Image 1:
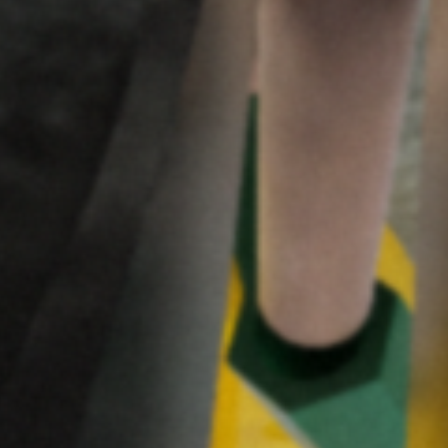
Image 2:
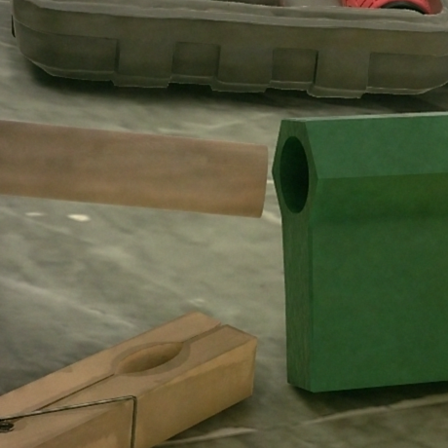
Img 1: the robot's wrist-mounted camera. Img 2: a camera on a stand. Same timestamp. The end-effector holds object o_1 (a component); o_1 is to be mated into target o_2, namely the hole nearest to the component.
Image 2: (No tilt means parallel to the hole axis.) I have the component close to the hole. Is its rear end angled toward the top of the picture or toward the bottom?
Top
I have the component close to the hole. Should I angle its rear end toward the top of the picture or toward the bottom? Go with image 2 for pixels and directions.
Bottom
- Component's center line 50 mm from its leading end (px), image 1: (332, 85)
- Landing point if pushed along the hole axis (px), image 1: (326, 312)
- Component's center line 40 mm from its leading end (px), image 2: (61, 163)
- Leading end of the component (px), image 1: (315, 295)
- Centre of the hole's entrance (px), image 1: (310, 327)
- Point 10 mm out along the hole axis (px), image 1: (288, 295)
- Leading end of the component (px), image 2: (263, 181)
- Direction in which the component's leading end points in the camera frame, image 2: [0.99, 0.09, 0.12]
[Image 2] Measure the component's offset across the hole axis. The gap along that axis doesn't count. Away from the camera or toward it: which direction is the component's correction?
Toward the camera.
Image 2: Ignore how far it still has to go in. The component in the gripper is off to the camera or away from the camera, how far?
Away from the camera, 2.7 mm.
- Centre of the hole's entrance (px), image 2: (294, 175)
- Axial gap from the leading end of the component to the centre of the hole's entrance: 5.4 mm
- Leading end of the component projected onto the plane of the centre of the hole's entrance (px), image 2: (289, 180)
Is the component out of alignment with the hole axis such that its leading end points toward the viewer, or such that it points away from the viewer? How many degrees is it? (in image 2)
Toward, 16.6°
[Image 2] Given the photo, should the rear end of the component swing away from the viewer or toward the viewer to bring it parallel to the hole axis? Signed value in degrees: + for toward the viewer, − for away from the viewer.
+16.6
